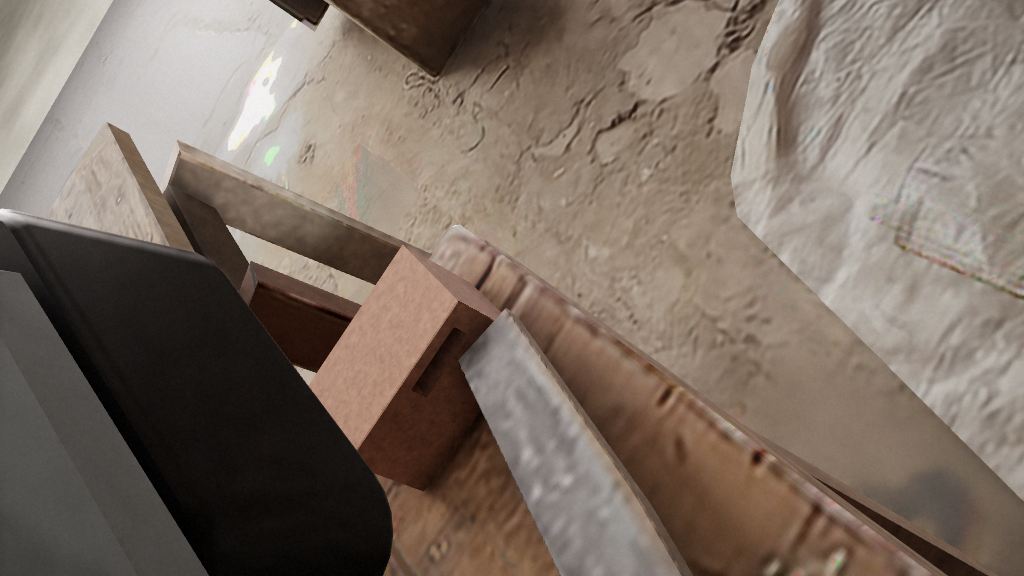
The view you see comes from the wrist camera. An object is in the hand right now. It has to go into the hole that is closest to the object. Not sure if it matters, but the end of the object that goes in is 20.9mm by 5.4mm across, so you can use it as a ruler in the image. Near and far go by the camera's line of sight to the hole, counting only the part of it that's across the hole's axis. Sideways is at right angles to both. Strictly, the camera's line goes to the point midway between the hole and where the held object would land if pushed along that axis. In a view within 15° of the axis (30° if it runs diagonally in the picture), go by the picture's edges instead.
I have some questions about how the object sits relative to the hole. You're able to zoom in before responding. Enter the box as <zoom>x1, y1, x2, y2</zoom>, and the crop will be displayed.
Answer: <zoom>330, 170, 670, 510</zoom>
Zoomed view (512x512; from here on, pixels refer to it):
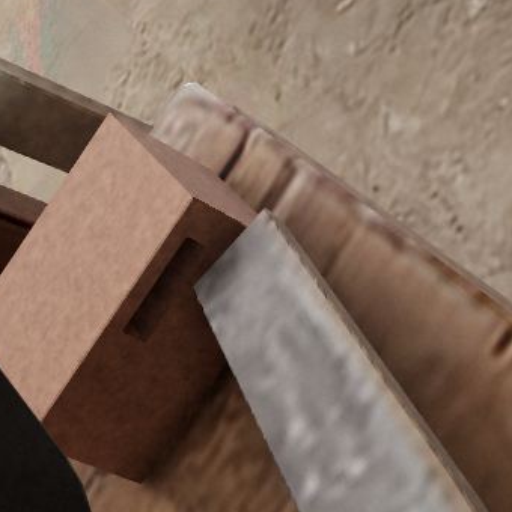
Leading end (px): (237, 251)
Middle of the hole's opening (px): (166, 289)
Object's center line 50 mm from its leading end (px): (325, 403)
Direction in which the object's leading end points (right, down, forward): [-0.29, -0.43, 0.85]
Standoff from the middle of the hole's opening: 2.6 mm
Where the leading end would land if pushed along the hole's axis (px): (231, 245)
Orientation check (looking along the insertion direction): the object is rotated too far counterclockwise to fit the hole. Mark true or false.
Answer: False
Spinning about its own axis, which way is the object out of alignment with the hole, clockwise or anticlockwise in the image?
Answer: It's out clockwise.
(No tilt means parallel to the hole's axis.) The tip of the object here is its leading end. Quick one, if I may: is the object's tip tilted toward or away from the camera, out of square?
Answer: Away
